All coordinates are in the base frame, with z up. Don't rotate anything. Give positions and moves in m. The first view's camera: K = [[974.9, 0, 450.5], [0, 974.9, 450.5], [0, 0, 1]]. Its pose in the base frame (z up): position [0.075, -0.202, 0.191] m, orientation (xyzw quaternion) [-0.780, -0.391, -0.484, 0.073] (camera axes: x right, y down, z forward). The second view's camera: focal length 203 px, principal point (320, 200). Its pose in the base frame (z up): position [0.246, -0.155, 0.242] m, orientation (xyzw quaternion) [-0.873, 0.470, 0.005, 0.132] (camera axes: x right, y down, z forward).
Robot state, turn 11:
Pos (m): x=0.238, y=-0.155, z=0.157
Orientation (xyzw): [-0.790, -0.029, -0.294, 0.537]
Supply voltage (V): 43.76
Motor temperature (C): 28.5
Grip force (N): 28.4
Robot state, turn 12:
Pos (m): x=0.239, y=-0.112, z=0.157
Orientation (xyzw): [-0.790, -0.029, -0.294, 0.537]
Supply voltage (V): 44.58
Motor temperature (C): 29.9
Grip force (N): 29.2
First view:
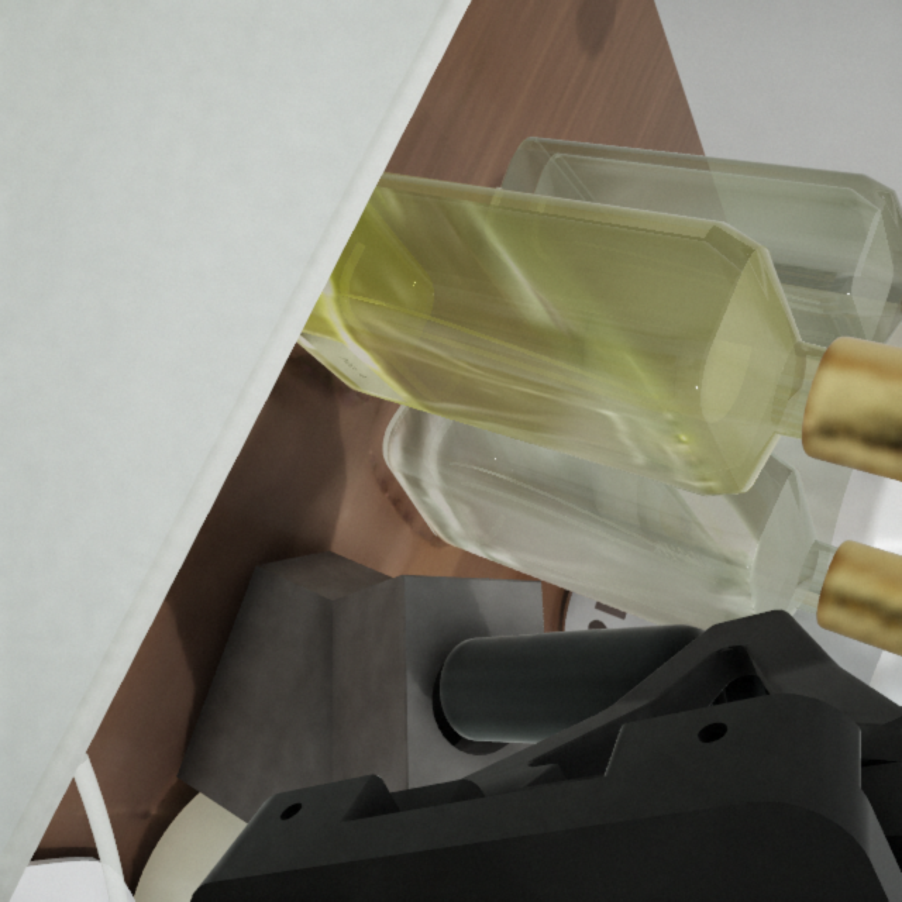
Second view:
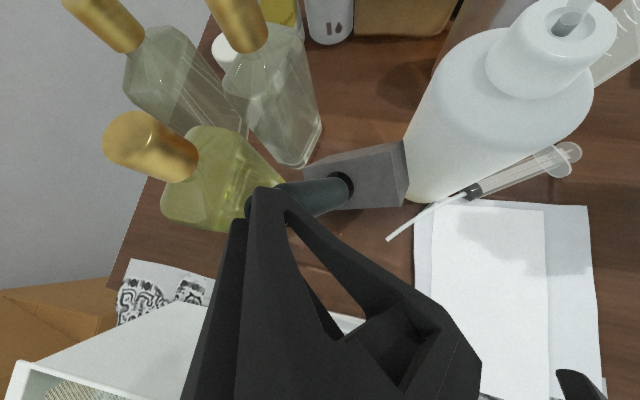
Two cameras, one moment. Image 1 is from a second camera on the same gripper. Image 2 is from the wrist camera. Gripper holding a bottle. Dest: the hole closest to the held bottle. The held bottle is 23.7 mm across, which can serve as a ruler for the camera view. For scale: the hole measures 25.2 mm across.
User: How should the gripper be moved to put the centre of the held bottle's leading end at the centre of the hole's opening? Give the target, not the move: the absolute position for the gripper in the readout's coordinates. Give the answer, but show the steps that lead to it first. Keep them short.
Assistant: Now at x=0.239, y=-0.112, z=0.157
Move by x=0.005, y=0.000, z=0.001
x: 0.239 + 0.005 = 0.244
y: -0.112 + 0.000 = -0.112
z: 0.157 + 0.001 = 0.158
Answer: x=0.244, y=-0.112, z=0.158
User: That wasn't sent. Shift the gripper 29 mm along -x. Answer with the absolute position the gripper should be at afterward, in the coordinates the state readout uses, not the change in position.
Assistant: x=0.210, y=-0.112, z=0.157
